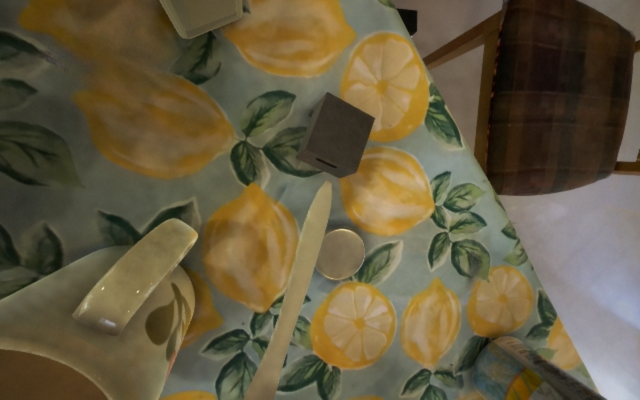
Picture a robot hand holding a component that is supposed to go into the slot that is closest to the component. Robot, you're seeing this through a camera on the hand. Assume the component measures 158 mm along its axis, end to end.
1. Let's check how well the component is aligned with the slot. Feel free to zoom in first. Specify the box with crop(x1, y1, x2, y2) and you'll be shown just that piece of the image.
crop(280, 130, 400, 250)
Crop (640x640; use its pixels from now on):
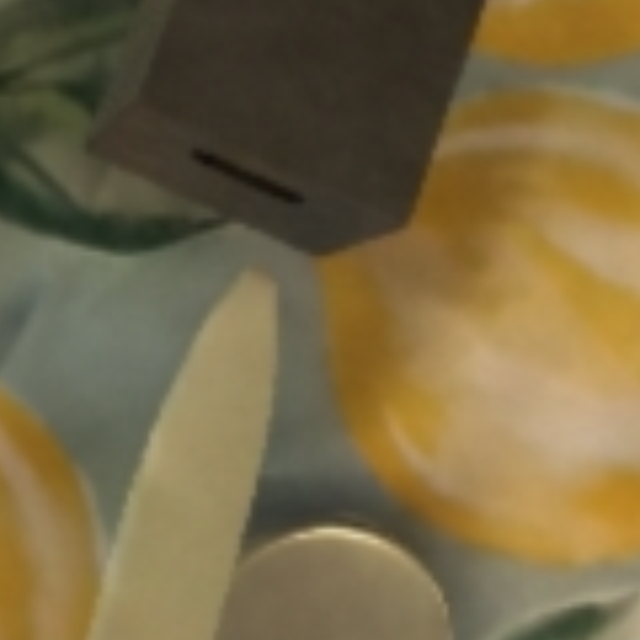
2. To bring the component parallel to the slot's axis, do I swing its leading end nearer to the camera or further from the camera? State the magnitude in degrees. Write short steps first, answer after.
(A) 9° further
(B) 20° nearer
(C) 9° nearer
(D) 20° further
If it were straight, the component would be seen about 76° from end-on
It's seen about 67° from end-on
Its back end leans 76 - 67 = 9° nearer to the camera, so its leading end points further from the camera
Answer: C
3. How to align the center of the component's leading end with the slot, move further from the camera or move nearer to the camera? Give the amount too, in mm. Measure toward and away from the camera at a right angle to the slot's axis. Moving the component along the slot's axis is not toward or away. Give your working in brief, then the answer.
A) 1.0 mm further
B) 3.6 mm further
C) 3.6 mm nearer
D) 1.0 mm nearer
Leading end at x=260, y=267, slot at x=247, y=177
Gap along the axis ≈ 7.7 mm
Pushed straight in, it lands at x=284, y=202
Its miss has a component of 10.2 px further from the camera
Scale that way ≈ 2.82 px/mm
Offset = 10.2 / 2.82 = 3.6 mm
Answer: C
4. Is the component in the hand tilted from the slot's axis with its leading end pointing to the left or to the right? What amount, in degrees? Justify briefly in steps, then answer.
Leading end at x=260, y=267
30 mm back along its center line: x=180, y=534
If it were straight, that would be at x=164, y=534
The difference has a component of 14.7 px to the right
At about 9.88 px/mm, that's 14.7 / 9.88 = 1.5 mm
Its back end leans asin(1.5 / 30) = 3° that way, so its leading end points to the left
Answer: Left, 3°
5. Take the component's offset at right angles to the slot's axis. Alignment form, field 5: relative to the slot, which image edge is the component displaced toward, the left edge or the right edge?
Right edge
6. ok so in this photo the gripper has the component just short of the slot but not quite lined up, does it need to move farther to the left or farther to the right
farther to the left
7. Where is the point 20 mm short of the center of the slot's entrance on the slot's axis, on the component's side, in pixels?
x=182, y=354
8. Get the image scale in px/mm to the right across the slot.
9.6
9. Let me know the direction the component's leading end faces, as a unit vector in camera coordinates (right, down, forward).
[0.28, -0.91, 0.31]
